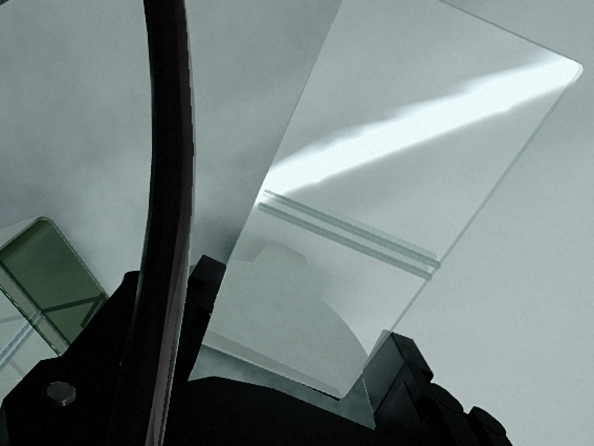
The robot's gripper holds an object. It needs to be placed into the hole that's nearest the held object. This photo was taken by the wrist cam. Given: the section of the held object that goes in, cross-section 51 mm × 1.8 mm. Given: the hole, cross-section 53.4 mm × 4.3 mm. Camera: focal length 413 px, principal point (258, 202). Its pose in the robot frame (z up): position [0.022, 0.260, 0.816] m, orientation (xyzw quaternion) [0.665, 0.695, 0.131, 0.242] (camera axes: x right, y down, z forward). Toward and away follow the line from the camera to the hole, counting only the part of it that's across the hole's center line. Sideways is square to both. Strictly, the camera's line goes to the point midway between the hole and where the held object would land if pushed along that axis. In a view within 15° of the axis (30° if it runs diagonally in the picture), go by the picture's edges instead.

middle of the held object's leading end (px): (268, 368)
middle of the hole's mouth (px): (269, 363)
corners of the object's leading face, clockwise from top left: (196, 337), (341, 395), (341, 400), (194, 341)
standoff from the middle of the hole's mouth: 3.8 mm
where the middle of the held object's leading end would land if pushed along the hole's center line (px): (263, 375)
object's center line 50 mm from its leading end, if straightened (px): (353, 264)

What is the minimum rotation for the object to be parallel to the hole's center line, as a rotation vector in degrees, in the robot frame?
[2, 5, -5]

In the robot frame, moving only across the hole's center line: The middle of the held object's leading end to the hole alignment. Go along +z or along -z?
-z

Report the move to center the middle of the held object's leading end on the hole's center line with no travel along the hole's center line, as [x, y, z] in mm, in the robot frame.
[0.6, 1.2, -5.1]

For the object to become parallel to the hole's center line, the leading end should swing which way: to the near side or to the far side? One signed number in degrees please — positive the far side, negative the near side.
3

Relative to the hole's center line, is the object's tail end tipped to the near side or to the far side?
far side

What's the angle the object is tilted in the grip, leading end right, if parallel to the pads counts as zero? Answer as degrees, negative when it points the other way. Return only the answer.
0

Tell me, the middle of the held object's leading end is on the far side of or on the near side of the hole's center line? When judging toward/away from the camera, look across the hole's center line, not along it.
near side

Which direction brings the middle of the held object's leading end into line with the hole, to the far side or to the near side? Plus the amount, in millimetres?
far side, 5.2 mm

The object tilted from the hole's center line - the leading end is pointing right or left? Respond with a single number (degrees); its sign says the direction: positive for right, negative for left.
7

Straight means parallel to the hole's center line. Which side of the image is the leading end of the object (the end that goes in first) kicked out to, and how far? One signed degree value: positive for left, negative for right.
-7°

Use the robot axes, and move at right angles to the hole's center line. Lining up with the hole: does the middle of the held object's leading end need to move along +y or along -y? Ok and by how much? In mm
+y, 1.2 mm
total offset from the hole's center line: 5.3 mm
